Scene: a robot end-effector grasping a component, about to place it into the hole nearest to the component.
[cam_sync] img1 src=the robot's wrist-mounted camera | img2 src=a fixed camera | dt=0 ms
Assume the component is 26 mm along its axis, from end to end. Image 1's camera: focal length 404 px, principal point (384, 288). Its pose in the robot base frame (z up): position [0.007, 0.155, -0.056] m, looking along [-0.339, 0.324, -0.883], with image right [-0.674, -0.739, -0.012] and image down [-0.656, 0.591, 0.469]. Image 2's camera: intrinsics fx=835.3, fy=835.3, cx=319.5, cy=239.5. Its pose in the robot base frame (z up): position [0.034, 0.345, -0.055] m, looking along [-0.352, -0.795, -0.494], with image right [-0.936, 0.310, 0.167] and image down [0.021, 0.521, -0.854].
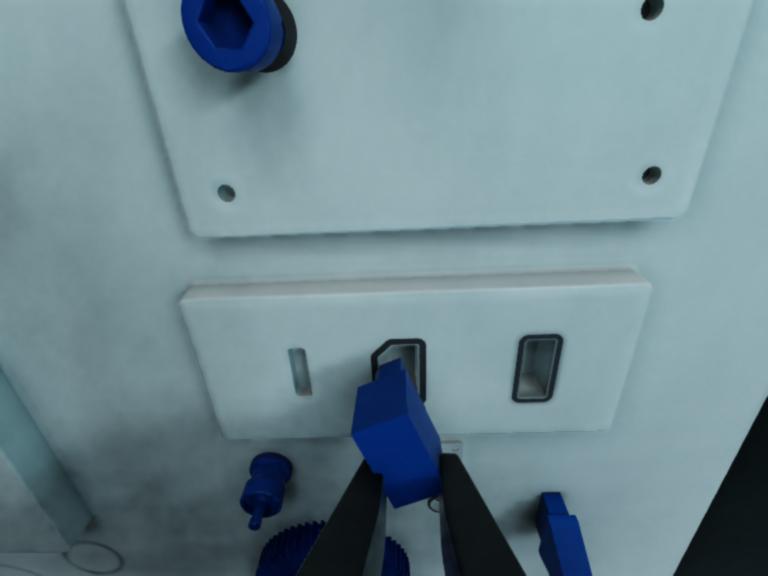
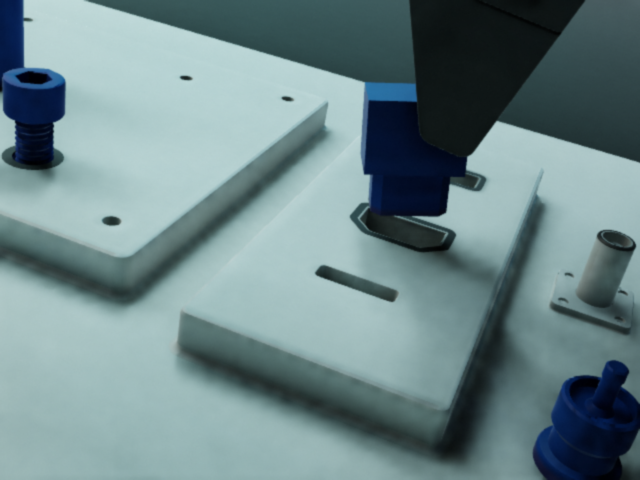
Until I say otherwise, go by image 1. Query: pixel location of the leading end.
(399, 388)
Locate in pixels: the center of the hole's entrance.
(399, 374)
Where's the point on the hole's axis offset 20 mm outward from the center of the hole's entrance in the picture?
(400, 431)
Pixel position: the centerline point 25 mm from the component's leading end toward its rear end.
(400, 459)
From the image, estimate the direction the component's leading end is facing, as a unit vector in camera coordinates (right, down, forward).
[0.02, -0.34, 0.94]
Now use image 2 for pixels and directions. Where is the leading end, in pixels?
(407, 208)
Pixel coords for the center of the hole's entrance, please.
(401, 228)
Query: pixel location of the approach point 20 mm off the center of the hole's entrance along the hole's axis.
(421, 147)
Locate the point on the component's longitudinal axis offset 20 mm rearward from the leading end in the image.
(415, 121)
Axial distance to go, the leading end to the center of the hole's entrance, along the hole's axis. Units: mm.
5.4 mm
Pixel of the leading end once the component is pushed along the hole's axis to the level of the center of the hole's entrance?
(402, 229)
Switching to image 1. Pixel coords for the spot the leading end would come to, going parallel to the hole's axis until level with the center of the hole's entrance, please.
(398, 374)
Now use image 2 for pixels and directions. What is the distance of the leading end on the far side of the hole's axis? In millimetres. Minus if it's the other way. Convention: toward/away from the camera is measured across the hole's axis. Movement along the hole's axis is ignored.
-0.1
